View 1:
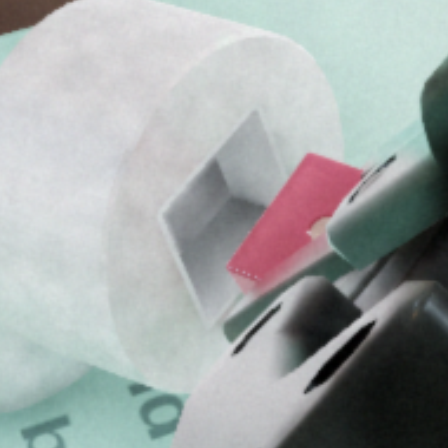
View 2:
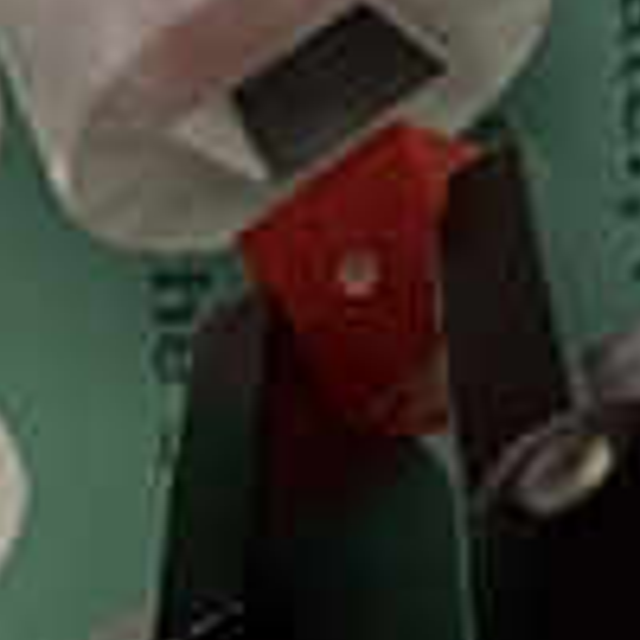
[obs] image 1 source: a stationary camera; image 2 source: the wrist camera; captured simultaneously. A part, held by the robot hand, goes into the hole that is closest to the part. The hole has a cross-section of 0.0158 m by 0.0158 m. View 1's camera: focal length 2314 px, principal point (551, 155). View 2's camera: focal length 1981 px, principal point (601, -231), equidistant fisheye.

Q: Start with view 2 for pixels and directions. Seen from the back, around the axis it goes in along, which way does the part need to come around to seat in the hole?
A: Clockwise
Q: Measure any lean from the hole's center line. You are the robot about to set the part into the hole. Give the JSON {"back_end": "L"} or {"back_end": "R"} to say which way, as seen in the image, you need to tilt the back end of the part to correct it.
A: {"back_end": "R"}
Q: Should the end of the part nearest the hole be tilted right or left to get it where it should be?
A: left
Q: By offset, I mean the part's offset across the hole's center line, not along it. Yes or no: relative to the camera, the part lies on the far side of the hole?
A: Yes
